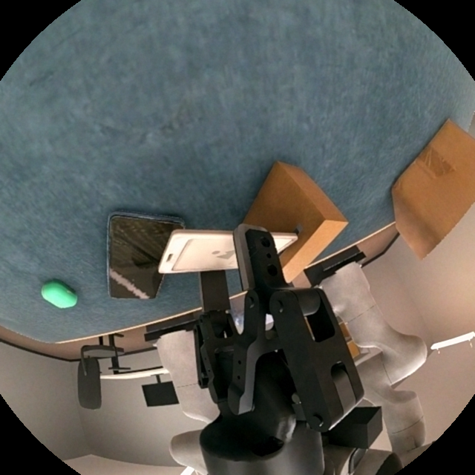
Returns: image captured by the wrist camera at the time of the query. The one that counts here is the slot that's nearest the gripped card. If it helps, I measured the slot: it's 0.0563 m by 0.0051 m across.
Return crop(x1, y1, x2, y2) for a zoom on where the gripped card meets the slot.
crop(170, 200, 360, 390)
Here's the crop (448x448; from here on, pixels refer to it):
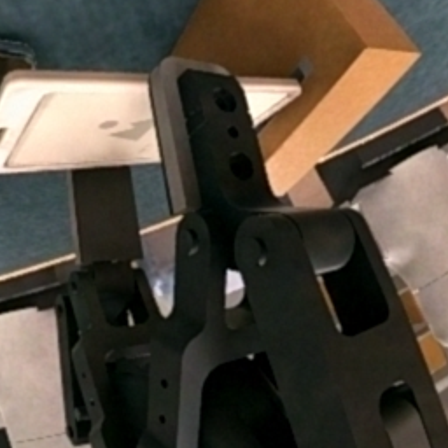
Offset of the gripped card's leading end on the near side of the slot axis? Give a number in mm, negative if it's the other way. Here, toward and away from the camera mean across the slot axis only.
-0.9
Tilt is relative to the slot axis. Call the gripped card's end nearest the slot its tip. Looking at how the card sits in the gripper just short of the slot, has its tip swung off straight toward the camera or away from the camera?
Its tip has swung 4° away from the camera.
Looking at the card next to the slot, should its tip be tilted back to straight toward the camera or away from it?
Its tip should be tilted back toward the camera.
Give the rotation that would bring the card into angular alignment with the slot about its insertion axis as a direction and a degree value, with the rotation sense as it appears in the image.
anticlockwise 12 deg
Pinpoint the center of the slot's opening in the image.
(259, 123)
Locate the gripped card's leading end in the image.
(251, 122)
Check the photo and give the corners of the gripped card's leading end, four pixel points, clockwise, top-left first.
(208, 146), (299, 79), (304, 91), (212, 156)
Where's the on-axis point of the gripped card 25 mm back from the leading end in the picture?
(197, 124)
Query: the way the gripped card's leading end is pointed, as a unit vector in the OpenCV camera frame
[0.84, 0.01, 0.54]
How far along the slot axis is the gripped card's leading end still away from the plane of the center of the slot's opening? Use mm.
3.1 mm
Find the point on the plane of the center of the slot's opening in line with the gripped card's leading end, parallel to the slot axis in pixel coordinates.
(258, 122)
